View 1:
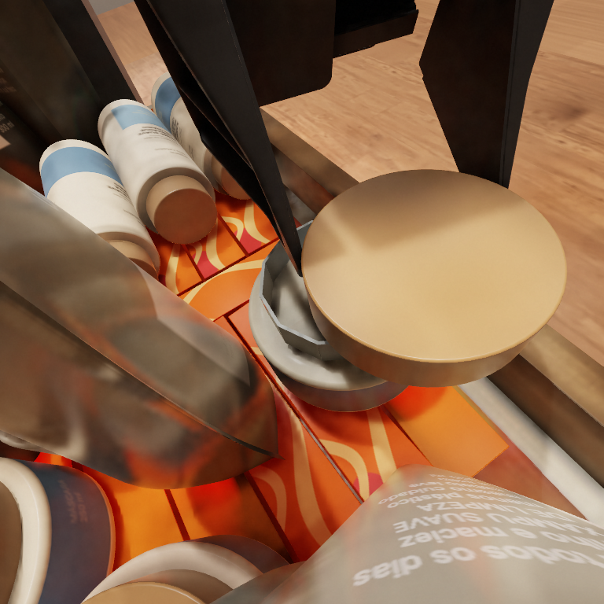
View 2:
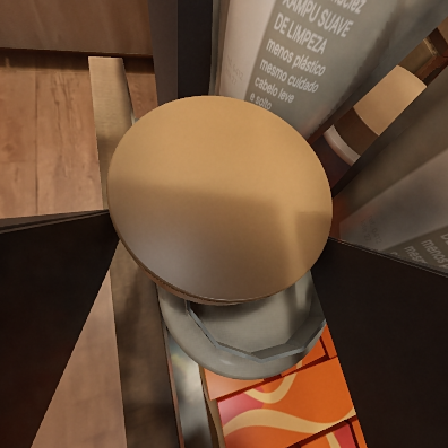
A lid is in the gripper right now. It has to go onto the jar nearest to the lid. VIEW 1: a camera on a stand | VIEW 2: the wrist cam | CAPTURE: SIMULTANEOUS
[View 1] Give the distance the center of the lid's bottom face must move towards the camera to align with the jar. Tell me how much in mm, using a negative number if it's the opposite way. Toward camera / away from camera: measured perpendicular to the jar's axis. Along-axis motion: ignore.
-12.7

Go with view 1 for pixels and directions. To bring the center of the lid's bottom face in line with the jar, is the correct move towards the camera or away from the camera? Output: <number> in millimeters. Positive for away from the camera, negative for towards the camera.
+12.7

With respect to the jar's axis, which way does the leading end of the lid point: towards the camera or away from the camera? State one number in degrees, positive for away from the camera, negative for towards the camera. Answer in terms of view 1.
0

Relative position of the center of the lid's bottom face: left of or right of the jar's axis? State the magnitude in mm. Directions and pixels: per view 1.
right, 29.4 mm

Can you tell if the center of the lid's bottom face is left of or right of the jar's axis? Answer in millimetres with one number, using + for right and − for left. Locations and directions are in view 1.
+29.4
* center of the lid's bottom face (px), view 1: (414, 282)
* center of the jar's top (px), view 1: (337, 271)
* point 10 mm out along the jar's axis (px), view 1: (335, 255)
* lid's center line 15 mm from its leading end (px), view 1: (420, 255)
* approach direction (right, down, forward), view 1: [0.16, 0.54, 0.83]
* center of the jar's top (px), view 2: (263, 272)
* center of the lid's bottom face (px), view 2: (221, 206)
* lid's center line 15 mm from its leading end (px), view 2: (228, 189)
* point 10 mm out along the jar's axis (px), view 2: (271, 268)
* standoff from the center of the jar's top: 10.7 mm
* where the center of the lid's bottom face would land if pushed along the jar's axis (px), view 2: (217, 215)
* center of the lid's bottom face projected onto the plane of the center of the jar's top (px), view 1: (410, 298)
